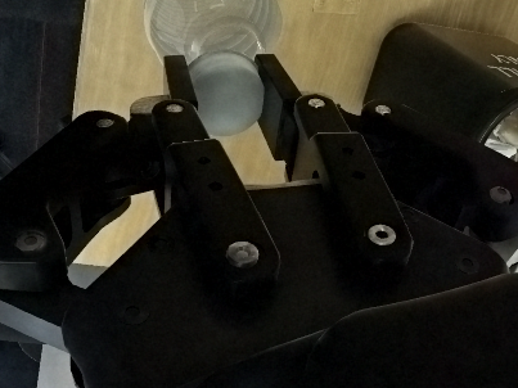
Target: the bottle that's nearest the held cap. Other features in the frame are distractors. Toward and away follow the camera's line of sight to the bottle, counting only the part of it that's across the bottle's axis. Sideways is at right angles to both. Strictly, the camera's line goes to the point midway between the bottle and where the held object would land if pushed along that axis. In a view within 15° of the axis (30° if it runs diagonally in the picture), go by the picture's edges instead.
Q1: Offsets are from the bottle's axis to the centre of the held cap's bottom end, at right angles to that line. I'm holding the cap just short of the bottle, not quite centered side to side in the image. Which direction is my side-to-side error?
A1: Leftward.
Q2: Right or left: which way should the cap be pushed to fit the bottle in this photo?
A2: It should be pushed to the right.
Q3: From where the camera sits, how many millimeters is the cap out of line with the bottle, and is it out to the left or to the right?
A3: 7.4 mm, to the left
